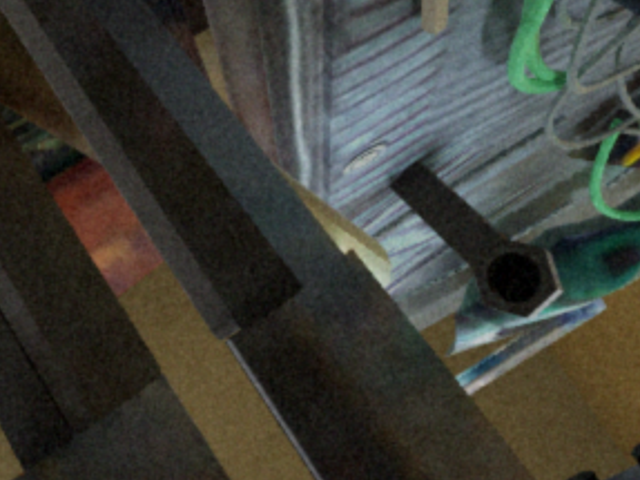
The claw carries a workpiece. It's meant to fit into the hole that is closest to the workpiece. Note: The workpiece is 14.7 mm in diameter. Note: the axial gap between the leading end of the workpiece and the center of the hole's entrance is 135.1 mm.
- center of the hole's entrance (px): (513, 277)
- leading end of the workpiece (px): (356, 274)
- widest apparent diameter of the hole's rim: 55 px
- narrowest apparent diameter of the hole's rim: 50 px
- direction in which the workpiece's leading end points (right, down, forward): [0.63, 0.43, 0.65]
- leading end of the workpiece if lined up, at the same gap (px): (429, 252)
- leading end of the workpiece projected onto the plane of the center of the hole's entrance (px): (468, 289)
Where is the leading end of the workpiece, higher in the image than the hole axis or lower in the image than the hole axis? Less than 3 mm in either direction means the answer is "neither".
lower
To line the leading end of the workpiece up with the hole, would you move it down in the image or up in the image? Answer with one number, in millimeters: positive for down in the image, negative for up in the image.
-3.8
